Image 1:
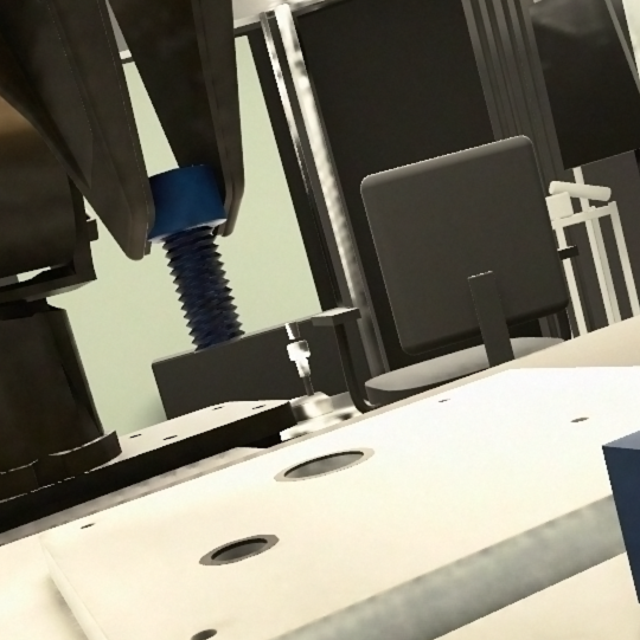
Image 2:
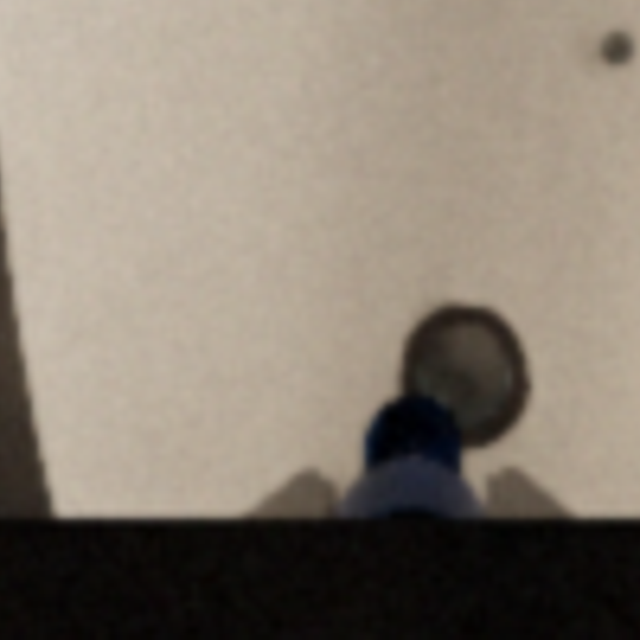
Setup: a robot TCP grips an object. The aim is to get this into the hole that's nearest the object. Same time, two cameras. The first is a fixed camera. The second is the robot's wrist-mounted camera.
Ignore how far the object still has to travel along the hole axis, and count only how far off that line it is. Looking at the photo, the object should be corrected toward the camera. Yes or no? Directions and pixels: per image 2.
No
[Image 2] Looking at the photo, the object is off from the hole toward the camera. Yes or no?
Yes
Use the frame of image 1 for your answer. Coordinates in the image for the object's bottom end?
(220, 345)
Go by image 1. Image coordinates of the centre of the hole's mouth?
(239, 549)
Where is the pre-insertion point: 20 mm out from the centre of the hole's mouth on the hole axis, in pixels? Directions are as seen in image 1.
(203, 427)
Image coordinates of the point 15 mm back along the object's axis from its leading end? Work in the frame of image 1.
(190, 246)
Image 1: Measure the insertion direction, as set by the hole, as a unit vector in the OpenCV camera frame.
[0.27, 0.96, 0.13]
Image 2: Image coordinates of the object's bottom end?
(412, 447)
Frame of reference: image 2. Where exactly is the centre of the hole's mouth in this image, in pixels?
(464, 376)
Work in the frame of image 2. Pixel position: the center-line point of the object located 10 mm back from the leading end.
(411, 507)
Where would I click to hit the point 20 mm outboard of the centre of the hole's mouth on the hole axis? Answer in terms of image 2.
(465, 468)
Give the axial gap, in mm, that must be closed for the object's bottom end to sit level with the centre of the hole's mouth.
32 mm
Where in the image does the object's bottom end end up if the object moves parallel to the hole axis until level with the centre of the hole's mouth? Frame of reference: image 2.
(420, 308)
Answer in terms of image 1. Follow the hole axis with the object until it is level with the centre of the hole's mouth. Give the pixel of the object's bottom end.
(278, 545)
